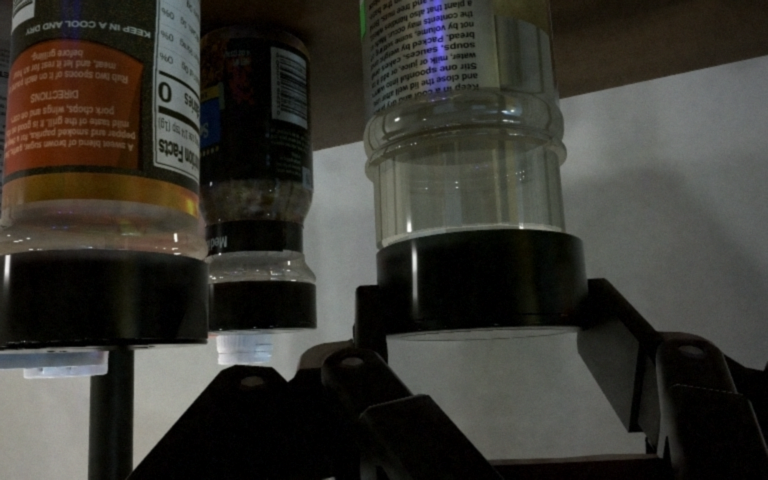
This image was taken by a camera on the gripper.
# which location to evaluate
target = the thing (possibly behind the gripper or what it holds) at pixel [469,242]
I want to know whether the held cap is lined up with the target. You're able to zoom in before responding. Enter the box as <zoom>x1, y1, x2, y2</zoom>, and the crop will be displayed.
<zoom>320, 90, 680, 450</zoom>
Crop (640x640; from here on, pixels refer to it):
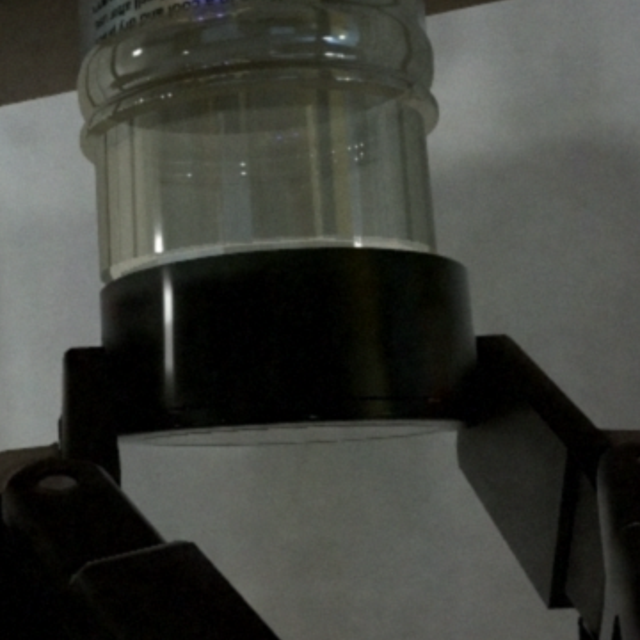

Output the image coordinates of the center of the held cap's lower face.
(280, 286)

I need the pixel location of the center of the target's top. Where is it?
(265, 270)

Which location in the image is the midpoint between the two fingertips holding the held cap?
(281, 396)

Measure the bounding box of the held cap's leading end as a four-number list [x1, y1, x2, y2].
[99, 246, 468, 316]

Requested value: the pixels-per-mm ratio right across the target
6.6

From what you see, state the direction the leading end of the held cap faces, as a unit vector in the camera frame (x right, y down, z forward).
[-0.03, -0.98, 0.21]

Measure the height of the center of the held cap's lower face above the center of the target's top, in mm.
3.0

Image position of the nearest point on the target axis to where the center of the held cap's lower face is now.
(267, 290)

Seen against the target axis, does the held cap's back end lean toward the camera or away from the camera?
Toward
